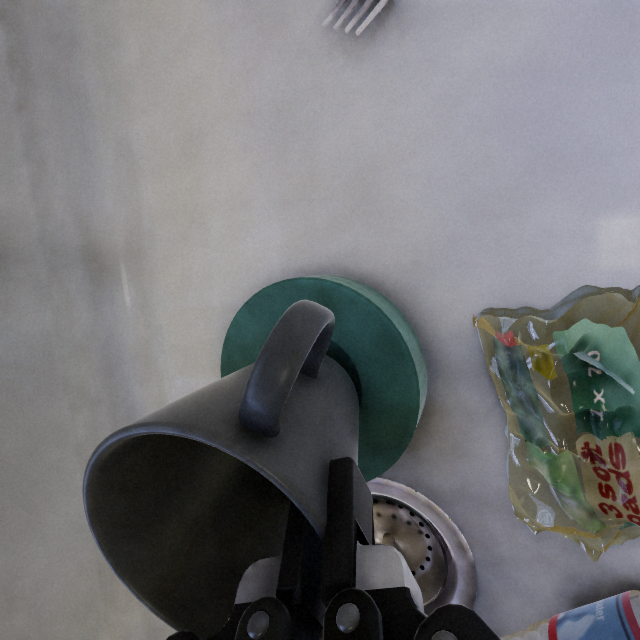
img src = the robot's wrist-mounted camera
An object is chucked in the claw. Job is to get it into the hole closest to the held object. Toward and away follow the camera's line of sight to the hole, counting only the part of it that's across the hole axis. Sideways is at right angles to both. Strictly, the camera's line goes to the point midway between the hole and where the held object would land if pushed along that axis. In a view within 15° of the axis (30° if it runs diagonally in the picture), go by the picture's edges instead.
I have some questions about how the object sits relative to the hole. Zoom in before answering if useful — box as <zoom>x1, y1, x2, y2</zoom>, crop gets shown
<zoom>110, 250, 480, 620</zoom>
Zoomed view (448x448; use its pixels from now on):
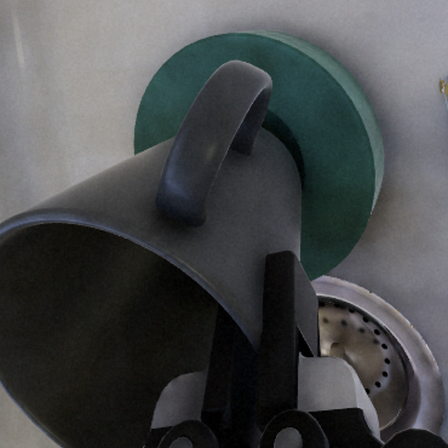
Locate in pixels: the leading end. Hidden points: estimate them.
(239, 176)
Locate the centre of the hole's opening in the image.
(240, 165)
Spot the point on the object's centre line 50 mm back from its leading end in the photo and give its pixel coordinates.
(191, 246)
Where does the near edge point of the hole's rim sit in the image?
(288, 127)
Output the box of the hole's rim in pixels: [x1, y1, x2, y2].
[182, 99, 304, 228]
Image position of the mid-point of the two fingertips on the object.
(271, 275)
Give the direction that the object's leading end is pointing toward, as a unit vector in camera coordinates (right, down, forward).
[0.30, -0.31, 0.90]
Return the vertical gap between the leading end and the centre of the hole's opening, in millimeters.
7.5 mm
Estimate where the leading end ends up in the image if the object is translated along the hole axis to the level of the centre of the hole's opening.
(245, 170)
